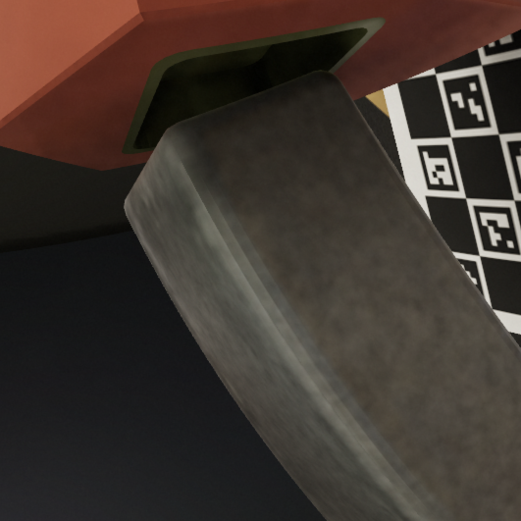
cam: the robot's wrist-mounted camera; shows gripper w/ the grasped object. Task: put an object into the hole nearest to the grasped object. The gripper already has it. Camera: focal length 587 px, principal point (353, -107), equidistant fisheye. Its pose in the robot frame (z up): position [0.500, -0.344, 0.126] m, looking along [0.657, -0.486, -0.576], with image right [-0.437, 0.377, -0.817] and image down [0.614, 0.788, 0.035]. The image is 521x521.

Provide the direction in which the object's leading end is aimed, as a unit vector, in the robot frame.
[0.04, -0.99, 0.16]
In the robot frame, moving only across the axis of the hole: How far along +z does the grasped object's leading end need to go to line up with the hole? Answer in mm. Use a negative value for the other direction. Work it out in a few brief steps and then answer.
Move right ≈ 5.9 mm, along [-0.34, 0.00, -0.94]
Move to the far side ≈ 0.3 mm, along [0.94, 0.00, -0.34]
z: 5.9 × -0.94 + 0.3 × -0.34 = -5.6 mm
Answer: -5.6
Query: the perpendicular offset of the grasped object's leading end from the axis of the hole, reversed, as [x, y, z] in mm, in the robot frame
[-1.8, 0.0, -5.7]
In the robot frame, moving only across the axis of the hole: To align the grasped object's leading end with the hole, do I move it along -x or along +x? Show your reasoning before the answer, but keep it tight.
Move right ≈ 5.9 mm, along [-0.34, 0.00, -0.94]
Move to the far side ≈ 0.3 mm, along [0.94, 0.00, -0.34]
x: 5.9 × -0.34 + 0.3 × 0.94 = -1.7 mm
Answer: -x
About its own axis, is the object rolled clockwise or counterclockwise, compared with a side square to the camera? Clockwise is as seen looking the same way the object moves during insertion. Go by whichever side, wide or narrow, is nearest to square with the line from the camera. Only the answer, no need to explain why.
clockwise
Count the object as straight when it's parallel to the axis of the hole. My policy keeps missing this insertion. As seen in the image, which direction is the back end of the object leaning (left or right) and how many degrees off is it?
Right, 9 degrees
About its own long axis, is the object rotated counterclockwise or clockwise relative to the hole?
clockwise
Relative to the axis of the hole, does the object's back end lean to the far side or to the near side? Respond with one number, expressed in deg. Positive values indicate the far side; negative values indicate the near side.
1
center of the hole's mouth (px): (236, 99)
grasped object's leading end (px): (212, 139)
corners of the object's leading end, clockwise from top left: (160, 122), (332, 58), (243, 149), (118, 198)
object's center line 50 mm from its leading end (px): (378, 403)
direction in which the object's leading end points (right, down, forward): [-0.52, -0.75, 0.41]
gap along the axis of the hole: 5.3 mm
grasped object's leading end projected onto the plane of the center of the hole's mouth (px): (201, 109)
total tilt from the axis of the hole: 9 deg
